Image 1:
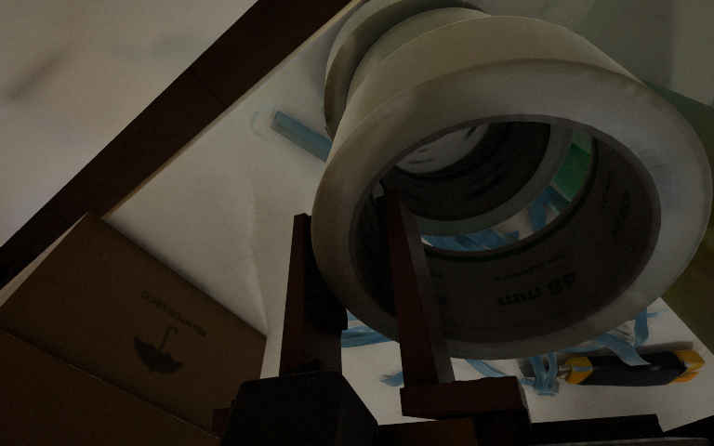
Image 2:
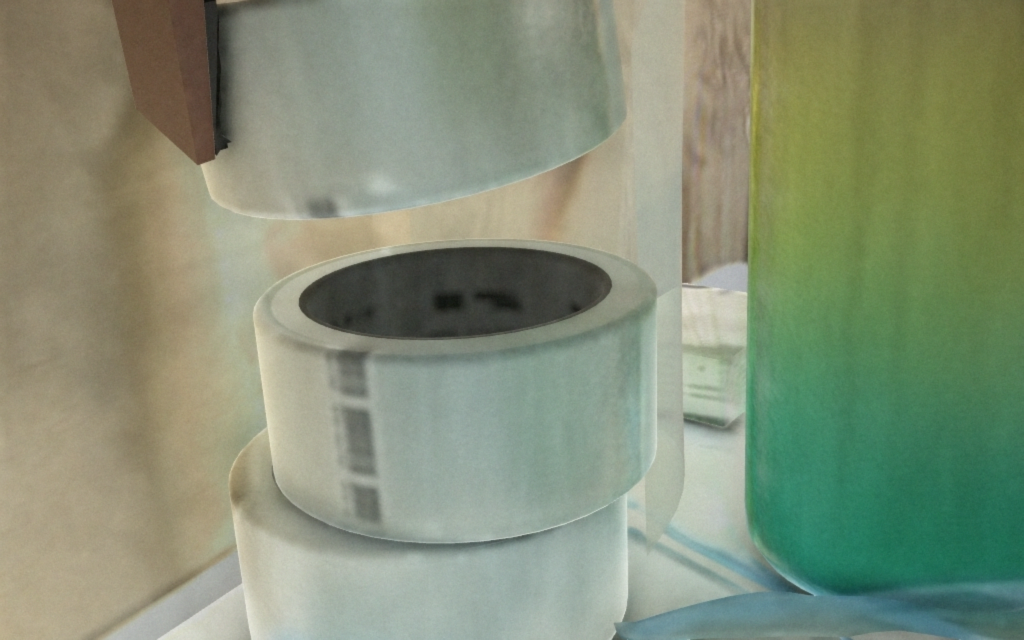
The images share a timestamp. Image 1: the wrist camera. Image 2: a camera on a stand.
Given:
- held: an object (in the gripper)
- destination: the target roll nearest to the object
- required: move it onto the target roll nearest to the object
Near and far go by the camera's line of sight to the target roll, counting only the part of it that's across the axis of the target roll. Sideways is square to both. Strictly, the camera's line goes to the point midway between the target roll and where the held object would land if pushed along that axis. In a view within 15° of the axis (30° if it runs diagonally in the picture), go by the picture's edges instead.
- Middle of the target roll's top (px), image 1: (460, 148)
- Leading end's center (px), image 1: (474, 171)
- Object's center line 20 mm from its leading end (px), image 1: (481, 201)
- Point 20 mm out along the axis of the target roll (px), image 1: (472, 168)
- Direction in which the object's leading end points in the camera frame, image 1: [0.11, -0.61, 0.79]
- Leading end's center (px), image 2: (419, 146)
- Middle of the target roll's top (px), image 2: (455, 286)
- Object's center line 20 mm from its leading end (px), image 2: (403, 68)
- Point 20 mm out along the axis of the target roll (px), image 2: (450, 212)
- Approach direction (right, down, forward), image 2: [0.04, 0.95, 0.32]
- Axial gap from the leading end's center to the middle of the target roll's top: 36 mm
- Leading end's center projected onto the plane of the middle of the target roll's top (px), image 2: (429, 282)
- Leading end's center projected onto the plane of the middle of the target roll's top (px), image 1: (451, 133)

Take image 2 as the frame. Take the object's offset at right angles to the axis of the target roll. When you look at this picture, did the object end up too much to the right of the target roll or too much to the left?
left

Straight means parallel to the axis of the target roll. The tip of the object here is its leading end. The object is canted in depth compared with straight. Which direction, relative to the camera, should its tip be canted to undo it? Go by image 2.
Toward the camera

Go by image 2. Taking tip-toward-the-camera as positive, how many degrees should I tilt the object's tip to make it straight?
5 degrees

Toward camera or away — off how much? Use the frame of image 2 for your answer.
6 mm away from the camera.

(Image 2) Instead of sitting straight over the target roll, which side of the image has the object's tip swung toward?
Right

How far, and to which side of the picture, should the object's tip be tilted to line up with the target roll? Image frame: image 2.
8° to the left
